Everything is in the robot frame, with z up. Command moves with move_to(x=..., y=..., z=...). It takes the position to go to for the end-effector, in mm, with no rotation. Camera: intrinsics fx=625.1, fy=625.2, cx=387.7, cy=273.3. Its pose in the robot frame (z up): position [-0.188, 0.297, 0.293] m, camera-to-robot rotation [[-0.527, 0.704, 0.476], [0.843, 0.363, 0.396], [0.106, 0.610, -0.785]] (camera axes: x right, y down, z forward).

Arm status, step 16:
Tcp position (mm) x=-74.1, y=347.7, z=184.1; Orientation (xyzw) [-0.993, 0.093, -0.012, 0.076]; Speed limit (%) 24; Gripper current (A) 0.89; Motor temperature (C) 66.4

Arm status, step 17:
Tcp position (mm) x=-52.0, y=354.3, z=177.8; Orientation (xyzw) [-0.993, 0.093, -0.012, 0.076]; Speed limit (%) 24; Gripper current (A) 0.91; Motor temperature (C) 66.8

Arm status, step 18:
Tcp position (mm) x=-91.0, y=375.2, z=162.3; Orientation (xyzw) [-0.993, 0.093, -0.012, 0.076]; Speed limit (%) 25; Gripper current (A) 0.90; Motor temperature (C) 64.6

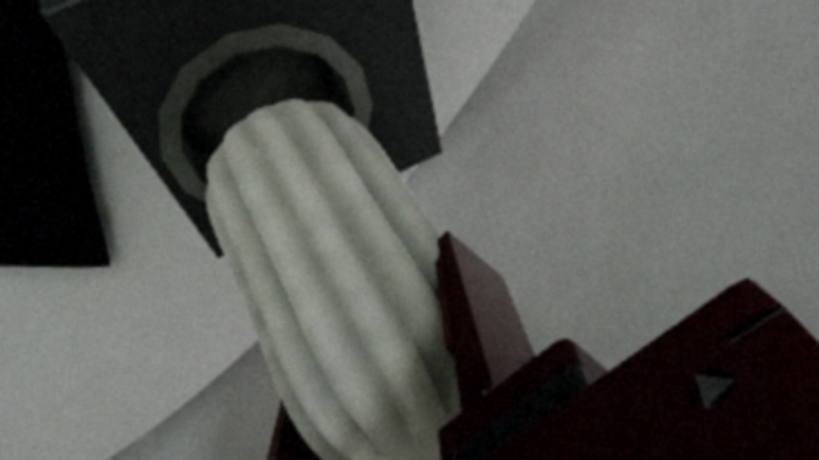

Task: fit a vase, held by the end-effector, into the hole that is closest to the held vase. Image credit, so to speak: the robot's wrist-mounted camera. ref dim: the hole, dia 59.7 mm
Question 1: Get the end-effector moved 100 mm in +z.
move_to(x=-91.0, y=375.2, z=262.3)
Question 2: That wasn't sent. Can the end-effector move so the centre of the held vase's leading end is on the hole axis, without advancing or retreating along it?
move_to(x=-94.9, y=372.6, z=163.2)
